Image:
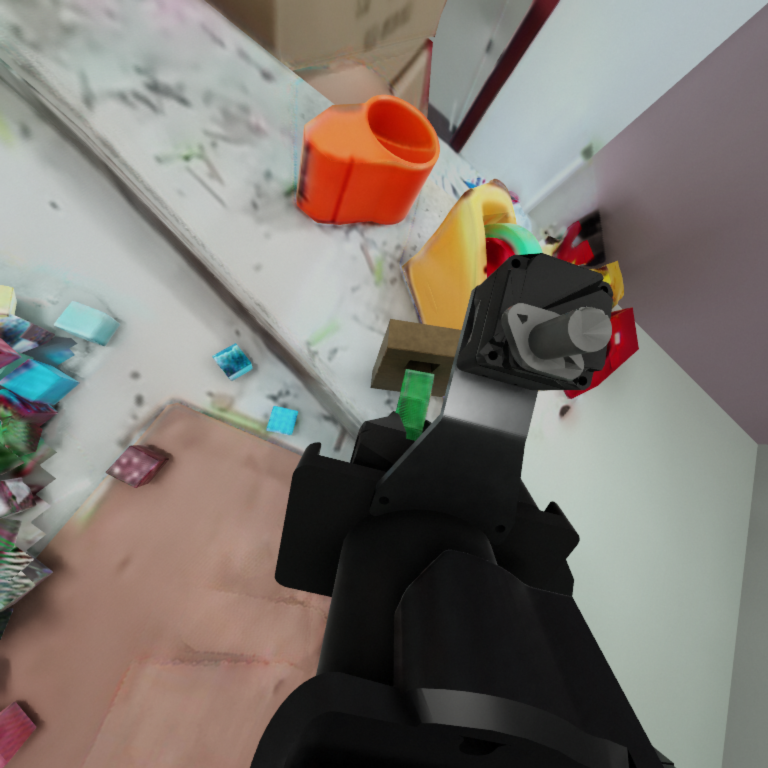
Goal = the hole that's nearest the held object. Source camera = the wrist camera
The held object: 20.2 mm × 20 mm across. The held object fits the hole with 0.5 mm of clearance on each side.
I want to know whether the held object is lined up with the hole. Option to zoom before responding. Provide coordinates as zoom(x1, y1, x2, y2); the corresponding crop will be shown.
zoom(370, 330, 510, 470)
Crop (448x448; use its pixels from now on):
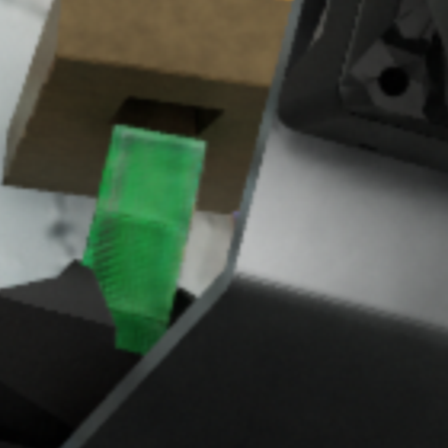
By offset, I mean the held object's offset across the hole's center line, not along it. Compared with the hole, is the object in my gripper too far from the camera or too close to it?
It's too far from the camera.
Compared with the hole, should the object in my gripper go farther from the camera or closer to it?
It should go closer to the camera.
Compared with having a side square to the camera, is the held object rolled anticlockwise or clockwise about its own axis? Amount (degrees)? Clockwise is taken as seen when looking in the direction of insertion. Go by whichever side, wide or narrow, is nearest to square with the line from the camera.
5 deg anticlockwise
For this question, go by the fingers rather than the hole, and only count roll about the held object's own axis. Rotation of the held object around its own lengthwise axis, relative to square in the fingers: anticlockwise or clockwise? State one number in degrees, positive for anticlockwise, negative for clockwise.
16
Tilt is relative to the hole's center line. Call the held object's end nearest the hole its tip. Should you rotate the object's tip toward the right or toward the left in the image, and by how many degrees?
Toward the left, 8°
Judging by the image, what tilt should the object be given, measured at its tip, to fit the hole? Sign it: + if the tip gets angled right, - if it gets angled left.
-8°
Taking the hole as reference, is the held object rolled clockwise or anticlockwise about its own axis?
anticlockwise
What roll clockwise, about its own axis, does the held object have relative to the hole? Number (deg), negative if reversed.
-16
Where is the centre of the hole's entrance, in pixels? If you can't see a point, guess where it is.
[164, 117]
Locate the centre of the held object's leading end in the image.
[161, 145]
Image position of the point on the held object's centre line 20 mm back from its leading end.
[142, 229]
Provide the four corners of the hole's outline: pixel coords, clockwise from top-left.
[127, 96], [227, 110], [196, 136], [107, 124]
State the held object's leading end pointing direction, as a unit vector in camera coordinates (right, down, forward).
[0.24, -0.94, 0.23]
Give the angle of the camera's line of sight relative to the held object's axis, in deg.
73
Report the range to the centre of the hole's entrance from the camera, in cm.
19.4 cm
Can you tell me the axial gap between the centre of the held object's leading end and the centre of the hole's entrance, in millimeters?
4
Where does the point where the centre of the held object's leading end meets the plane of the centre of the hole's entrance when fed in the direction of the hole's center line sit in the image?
[162, 129]
